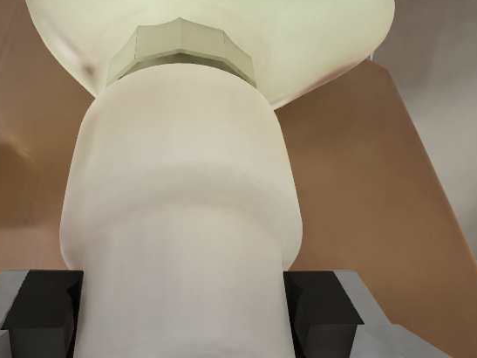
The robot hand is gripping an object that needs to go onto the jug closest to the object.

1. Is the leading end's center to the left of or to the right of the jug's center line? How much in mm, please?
0 mm
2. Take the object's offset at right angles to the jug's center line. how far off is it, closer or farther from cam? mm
closer, 3 mm
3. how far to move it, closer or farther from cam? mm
farther, 3 mm
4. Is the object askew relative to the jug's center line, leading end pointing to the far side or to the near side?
Far side
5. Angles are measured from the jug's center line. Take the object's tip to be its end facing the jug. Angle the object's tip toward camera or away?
toward
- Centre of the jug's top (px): (182, 113)
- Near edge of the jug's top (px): (182, 48)
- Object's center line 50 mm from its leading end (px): (184, 310)
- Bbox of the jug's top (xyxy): [102, 48, 261, 160]
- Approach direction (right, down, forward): [-0.04, -0.78, 0.62]
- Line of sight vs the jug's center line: 47°
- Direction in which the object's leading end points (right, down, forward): [-0.06, -0.64, 0.76]
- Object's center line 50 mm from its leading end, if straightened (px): (182, 329)
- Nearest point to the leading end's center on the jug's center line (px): (182, 156)
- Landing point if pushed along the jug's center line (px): (181, 105)
